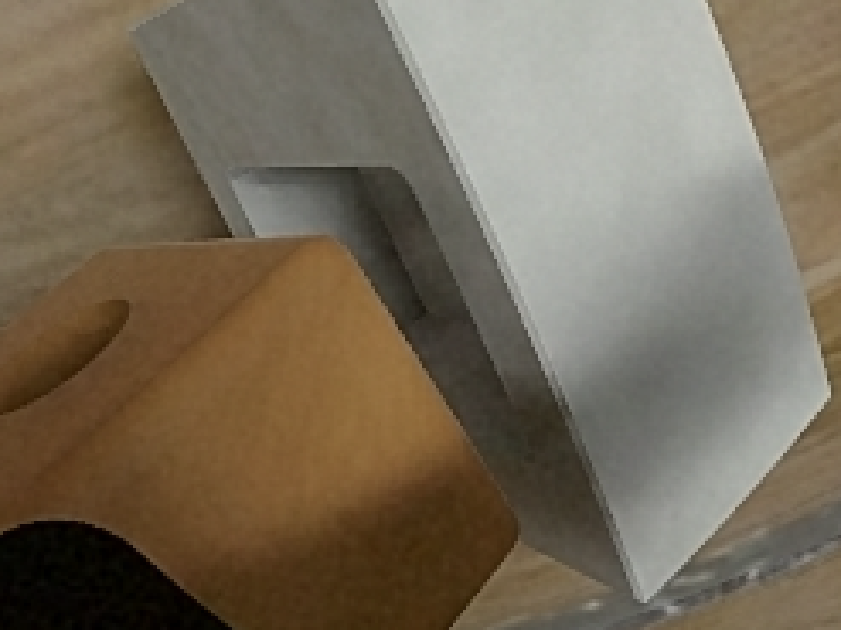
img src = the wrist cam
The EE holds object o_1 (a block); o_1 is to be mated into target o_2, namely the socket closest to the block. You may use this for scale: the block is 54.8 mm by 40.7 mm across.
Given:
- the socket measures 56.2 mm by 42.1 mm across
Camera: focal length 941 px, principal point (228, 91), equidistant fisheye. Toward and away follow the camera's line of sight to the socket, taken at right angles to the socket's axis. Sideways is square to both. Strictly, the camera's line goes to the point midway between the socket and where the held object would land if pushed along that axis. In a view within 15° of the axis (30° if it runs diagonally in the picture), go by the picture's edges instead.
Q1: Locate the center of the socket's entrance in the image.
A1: (359, 299)

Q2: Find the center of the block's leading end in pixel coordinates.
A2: (296, 367)

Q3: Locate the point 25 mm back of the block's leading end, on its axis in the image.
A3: (145, 512)

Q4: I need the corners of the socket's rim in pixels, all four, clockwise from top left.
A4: (221, 167), (401, 165), (539, 467), (332, 381)

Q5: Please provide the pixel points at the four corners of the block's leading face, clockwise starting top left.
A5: (113, 240), (346, 223), (531, 518), (266, 450)

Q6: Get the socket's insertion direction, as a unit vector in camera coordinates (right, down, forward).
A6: [0.82, -0.45, 0.34]

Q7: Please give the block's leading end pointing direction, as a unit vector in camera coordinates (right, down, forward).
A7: [0.68, -0.53, 0.50]

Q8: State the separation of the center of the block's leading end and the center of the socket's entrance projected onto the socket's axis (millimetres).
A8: 16.8 mm

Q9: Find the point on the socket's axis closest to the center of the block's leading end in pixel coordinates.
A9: (261, 365)

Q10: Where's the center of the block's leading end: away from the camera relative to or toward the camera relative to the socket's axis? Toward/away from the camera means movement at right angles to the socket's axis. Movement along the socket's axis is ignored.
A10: toward

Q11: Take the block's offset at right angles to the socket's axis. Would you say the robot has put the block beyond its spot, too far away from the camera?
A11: No

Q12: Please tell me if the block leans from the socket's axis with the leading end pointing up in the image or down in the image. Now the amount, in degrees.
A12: up, 10 deg

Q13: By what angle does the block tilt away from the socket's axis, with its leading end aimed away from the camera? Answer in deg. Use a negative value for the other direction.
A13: +7

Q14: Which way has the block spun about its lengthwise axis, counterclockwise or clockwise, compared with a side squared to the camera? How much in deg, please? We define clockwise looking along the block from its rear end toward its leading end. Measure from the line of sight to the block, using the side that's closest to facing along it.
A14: clockwise, 27 deg
